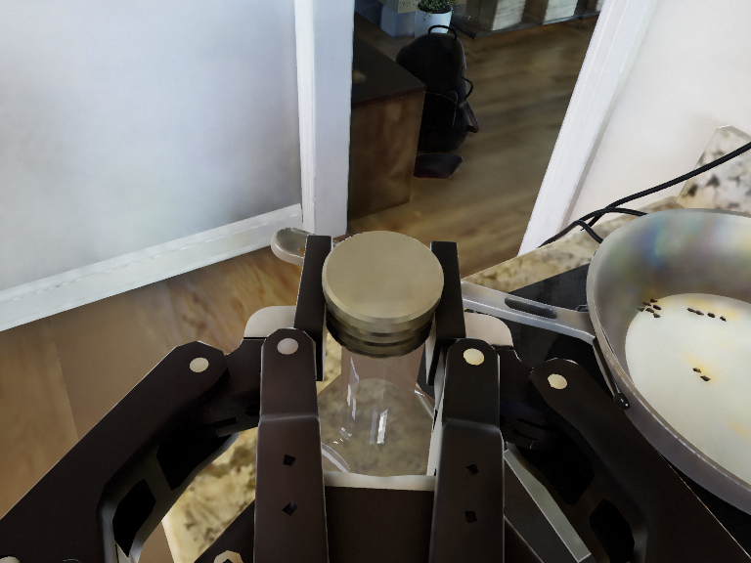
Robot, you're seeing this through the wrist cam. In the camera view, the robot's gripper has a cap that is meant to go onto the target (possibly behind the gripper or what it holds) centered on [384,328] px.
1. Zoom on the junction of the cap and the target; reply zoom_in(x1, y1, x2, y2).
zoom_in(260, 230, 460, 430)
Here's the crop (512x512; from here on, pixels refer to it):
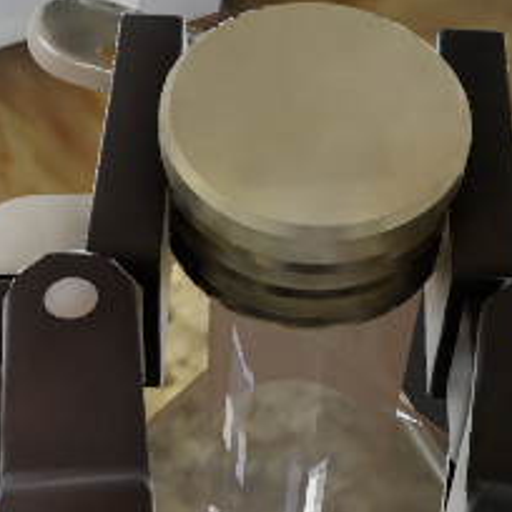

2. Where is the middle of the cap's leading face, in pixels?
(306, 208)

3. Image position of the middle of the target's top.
(319, 251)

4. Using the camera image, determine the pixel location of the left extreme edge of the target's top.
(210, 238)

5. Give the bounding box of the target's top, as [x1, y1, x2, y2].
[211, 172, 426, 338]

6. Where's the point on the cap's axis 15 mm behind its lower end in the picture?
(315, 119)

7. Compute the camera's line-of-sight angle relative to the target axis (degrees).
39.9 deg

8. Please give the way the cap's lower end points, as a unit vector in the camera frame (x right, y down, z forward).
[-0.06, 0.64, 0.77]

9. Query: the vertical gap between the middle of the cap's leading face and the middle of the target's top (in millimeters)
11.4 mm

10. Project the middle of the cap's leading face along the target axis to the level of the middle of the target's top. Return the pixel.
(299, 274)

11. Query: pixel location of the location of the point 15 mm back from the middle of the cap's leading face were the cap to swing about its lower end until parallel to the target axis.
(316, 109)

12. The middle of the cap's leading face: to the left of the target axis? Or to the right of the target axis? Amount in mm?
Left, 2.0 mm

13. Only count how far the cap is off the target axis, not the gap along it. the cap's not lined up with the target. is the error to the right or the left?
to the left

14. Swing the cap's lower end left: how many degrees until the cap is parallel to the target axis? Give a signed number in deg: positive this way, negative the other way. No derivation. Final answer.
0.1

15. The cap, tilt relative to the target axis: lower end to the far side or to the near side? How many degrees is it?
Far side, 5.0 deg

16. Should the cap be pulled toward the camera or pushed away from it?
pushed

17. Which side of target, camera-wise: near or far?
Near.
